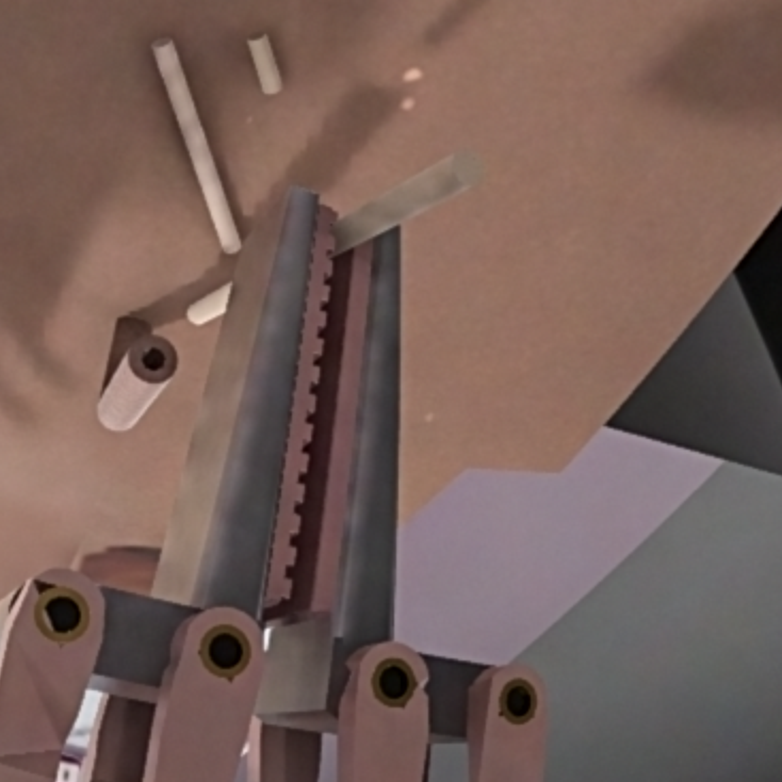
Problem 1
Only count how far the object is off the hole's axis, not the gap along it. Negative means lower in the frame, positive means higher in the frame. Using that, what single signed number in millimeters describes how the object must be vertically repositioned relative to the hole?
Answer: -6.7 mm

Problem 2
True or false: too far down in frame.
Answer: False

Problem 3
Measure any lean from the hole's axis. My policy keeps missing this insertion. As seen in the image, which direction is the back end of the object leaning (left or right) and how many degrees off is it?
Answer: Right, 5 degrees

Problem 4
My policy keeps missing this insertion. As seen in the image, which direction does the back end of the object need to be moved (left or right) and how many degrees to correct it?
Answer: Left, 5 degrees

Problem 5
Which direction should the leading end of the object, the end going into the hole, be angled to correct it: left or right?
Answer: right

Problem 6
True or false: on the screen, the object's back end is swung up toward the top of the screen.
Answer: False

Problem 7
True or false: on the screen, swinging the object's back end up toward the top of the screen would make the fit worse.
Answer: False

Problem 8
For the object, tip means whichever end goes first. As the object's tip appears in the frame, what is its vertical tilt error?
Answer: Tip tilted up

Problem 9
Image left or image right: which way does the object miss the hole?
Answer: Image right

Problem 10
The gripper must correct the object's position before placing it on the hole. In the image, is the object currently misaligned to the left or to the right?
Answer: To the right
